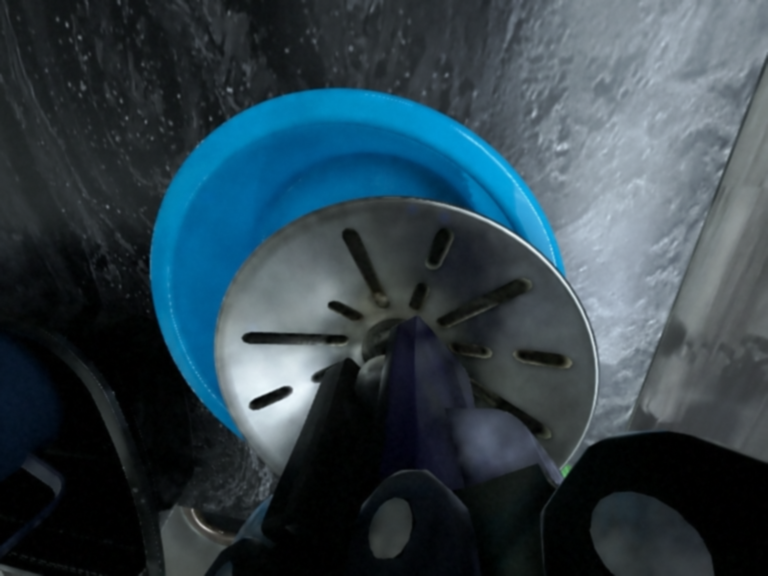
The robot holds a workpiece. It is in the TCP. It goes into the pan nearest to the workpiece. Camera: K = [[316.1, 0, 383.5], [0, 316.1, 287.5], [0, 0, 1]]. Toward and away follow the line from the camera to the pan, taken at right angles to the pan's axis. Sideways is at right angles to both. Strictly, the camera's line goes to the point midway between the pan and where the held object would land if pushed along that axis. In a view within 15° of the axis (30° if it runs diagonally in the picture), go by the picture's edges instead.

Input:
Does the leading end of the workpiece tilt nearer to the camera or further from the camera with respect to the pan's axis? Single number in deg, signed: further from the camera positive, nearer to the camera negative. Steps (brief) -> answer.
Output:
If it were straight, the workpiece would be seen about 31° from end-on
It's seen about 31° from end-on
Its rear end leans 31 - 31 = 0°
Answer: 0

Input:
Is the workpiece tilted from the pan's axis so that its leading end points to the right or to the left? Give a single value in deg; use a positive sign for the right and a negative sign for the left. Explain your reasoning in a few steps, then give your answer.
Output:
Leading end at (399, 350)
10 mm back along its center line: (395, 371)
If it were straight, that would be at (394, 371)
The difference has a component of 1.0 px to the right
At about 4.12 px/mm, that's 1.0 / 4.12 = 0.2 mm
Its rear end leans asin(0.2 / 10) = 1° that way, so its leading end points to the left
Answer: -1
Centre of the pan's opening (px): (338, 330)
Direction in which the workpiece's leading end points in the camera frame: [0.14, -0.33, 0.93]
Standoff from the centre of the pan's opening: 1.6 mm
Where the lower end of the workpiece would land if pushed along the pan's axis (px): (400, 347)
